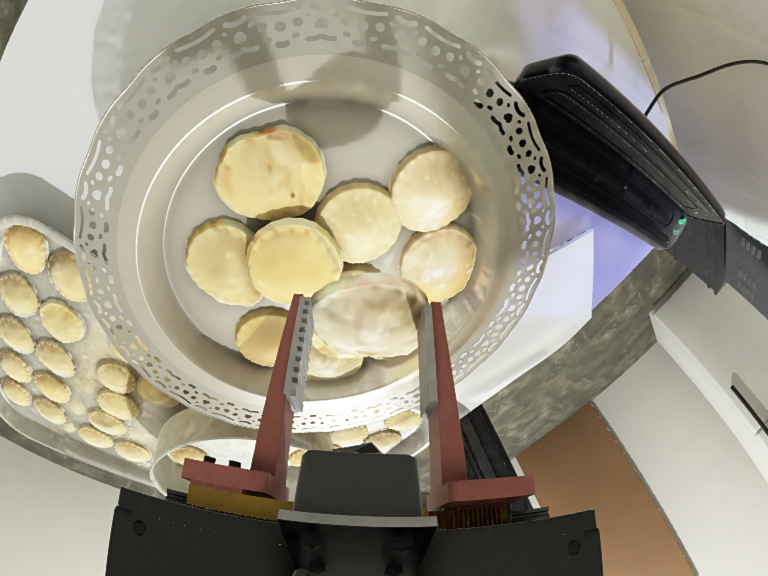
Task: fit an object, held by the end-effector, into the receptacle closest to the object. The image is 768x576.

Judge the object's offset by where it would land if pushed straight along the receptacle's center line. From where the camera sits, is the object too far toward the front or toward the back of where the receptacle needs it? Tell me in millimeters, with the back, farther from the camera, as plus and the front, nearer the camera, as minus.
-11.6 mm
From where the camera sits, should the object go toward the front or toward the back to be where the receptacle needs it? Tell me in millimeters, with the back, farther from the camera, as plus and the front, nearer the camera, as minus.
+11.6 mm
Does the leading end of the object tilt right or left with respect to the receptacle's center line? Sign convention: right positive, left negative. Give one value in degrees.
+15
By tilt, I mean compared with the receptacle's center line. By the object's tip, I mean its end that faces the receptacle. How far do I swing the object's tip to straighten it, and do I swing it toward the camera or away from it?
10°, away from the camera
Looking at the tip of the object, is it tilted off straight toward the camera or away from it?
Toward
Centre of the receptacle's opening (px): (323, 280)
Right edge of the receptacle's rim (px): (497, 239)
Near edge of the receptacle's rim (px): (275, 85)
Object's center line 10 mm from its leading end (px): (372, 339)
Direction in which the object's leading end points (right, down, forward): [0.00, -0.75, 0.66]
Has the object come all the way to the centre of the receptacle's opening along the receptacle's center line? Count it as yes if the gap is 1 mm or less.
No
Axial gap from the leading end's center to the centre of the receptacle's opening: 53.5 mm
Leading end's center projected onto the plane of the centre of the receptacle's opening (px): (352, 255)
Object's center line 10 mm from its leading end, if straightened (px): (378, 335)
